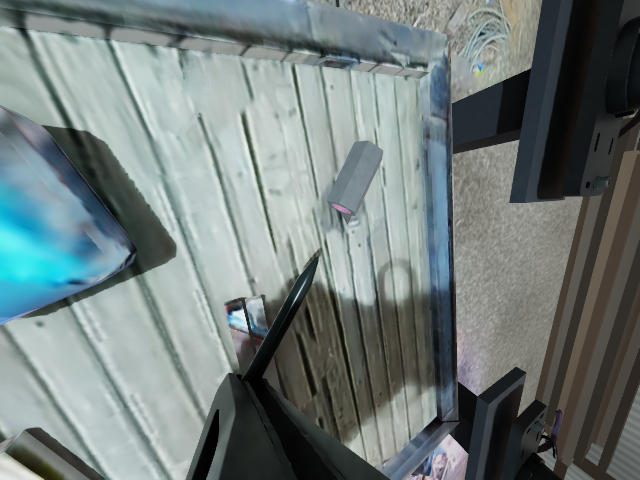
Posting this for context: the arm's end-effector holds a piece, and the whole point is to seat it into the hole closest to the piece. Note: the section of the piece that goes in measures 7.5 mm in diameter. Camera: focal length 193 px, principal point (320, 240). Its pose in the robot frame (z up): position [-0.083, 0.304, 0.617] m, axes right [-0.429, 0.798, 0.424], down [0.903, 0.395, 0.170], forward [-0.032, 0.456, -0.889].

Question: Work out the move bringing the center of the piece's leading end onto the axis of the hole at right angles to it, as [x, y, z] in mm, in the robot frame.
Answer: [0.0, 1.6, -2.6]
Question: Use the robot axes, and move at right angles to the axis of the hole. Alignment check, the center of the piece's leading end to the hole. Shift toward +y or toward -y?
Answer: +y
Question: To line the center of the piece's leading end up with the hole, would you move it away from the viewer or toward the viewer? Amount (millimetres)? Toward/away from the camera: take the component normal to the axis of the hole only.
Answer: Hard to tell from this view: somewhere between 1 mm away and 11 mm away. I'd look again from closer, or from another side.
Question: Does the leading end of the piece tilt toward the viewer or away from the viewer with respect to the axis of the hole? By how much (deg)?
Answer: Away, 5°
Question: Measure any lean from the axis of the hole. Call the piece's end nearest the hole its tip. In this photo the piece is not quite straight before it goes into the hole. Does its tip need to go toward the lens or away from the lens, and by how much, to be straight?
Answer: Toward the lens, 5°
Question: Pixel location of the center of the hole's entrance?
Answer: (341, 208)
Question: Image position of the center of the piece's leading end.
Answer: (318, 255)
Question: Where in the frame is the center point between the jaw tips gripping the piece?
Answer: (240, 387)
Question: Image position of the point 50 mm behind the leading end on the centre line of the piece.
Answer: (267, 351)
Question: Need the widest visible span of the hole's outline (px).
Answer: 18 px
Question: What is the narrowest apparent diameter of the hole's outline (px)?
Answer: 4 px
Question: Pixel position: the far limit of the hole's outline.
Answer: (340, 210)
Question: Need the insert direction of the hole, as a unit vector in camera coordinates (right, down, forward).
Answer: [0.43, -0.90, 0.03]
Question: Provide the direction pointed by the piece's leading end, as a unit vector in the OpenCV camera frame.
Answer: [0.48, -0.87, 0.11]
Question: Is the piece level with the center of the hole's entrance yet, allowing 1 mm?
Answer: No
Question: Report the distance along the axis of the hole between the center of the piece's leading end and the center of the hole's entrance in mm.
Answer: 26 mm
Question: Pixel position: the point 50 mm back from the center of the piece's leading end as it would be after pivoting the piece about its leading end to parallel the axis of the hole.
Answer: (274, 349)
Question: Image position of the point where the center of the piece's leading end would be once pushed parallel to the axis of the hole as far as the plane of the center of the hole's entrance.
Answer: (341, 207)
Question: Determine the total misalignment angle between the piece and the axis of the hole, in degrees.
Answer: 5°
